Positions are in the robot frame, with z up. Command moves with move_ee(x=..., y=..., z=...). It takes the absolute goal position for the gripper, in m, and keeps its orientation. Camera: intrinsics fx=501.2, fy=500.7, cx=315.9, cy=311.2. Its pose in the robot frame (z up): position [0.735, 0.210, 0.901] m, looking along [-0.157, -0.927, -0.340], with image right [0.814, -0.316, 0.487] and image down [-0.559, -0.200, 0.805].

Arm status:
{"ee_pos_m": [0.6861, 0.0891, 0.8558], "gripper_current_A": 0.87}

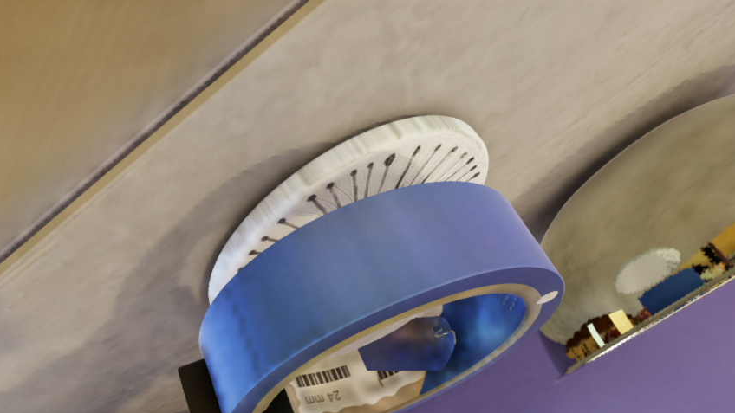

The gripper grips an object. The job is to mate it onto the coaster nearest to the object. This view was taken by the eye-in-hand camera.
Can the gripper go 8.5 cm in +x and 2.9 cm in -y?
move_ee(x=0.7711, y=0.0601, z=0.8558)

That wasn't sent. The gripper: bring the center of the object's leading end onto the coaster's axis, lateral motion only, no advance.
move_ee(x=0.6924, y=0.0685, z=0.8558)
